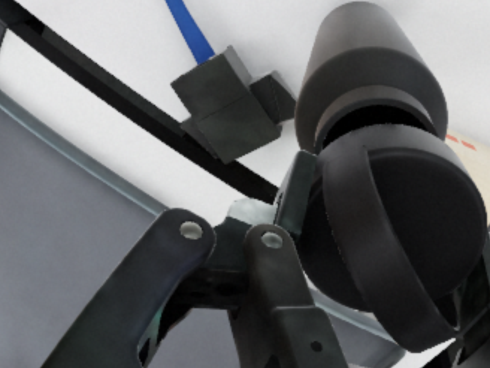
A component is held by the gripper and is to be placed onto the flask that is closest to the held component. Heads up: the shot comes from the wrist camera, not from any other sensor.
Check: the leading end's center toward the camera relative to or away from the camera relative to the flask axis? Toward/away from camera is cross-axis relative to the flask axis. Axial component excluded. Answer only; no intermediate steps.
Away
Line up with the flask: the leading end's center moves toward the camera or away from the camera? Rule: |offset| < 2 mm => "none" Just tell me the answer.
Toward
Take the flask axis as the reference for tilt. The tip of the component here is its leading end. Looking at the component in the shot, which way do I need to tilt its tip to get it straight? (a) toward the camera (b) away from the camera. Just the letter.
a
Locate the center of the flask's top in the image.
(378, 159)
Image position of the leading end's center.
(386, 206)
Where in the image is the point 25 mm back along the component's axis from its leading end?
(393, 246)
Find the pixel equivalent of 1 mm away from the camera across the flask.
2.2
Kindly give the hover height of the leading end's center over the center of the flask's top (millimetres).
31.0
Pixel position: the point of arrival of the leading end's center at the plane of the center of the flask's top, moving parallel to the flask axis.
(379, 164)
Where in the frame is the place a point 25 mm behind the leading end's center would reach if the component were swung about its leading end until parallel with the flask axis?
(393, 250)
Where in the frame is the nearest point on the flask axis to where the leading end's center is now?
(384, 199)
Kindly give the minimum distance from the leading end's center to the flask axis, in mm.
2.6
